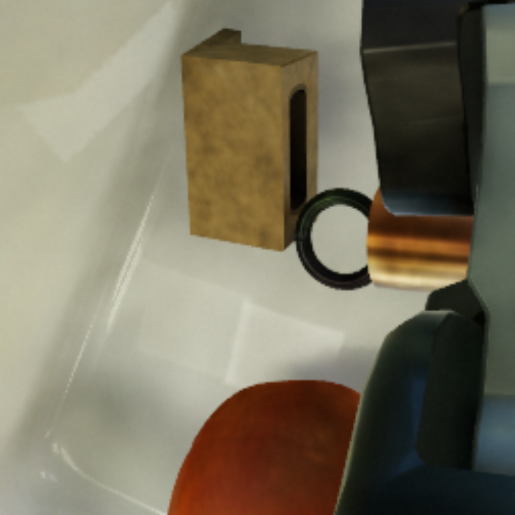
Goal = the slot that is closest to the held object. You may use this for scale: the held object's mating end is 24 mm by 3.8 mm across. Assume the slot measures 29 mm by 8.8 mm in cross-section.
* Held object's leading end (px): (295, 235)
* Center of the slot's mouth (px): (298, 150)
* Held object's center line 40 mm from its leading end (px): (461, 248)
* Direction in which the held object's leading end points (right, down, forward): [-0.95, -0.03, 0.31]
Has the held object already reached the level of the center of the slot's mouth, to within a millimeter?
Yes
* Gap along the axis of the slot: 0.9 mm
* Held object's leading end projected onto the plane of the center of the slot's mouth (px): (291, 235)
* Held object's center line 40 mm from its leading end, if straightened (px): (460, 265)
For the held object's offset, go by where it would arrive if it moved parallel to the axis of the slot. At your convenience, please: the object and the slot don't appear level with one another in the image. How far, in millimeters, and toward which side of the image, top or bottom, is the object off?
Toward the bottom, 19.8 mm
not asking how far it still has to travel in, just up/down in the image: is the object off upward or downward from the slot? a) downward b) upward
a
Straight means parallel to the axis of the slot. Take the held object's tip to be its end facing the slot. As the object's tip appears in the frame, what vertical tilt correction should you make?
Tip tilted up
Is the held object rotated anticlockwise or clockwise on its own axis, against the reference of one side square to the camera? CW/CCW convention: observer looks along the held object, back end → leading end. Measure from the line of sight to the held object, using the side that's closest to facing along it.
Anticlockwise
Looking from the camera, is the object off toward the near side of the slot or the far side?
Far side
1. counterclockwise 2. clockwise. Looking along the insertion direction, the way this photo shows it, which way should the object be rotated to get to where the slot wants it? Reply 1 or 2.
1
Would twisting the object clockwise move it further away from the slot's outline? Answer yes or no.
Yes
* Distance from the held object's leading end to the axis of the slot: 20.3 mm
